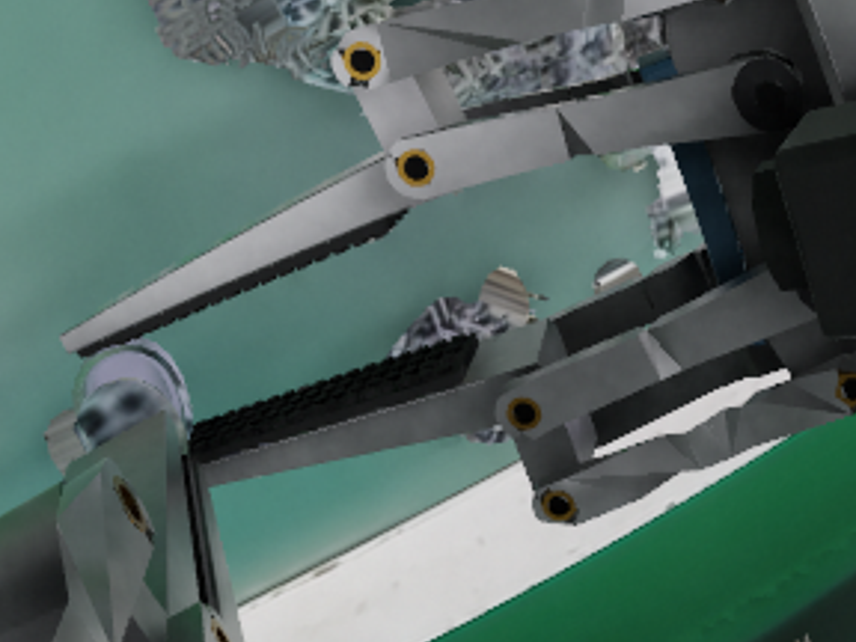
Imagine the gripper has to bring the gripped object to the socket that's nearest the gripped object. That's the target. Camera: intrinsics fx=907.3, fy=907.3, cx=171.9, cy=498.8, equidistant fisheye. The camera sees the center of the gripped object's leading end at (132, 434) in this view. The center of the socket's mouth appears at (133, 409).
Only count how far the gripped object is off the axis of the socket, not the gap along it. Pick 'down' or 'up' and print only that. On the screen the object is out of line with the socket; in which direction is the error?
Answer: down
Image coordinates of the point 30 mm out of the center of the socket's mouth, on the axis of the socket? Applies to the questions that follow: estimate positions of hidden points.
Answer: (130, 448)
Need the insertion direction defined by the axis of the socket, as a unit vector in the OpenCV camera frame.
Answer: [-0.03, -0.31, 0.95]
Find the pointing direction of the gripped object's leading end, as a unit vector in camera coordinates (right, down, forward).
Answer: [-0.03, -0.42, 0.91]
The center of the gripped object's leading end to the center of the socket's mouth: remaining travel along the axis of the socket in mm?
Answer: Unclear when looking along the axis: probably 3 to 23 mm. A look from the side would help.
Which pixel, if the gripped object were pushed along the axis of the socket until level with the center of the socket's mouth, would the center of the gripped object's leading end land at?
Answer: (133, 426)
